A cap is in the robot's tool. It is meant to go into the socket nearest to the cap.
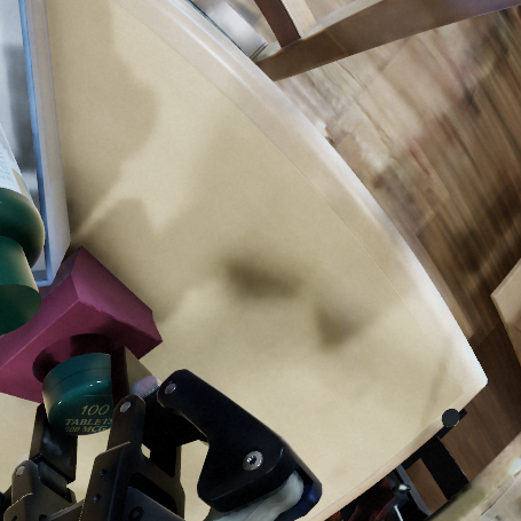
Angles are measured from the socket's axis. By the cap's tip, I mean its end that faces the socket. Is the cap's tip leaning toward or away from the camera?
It's leaning away from the camera.
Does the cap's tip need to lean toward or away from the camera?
It needs to lean toward the camera.
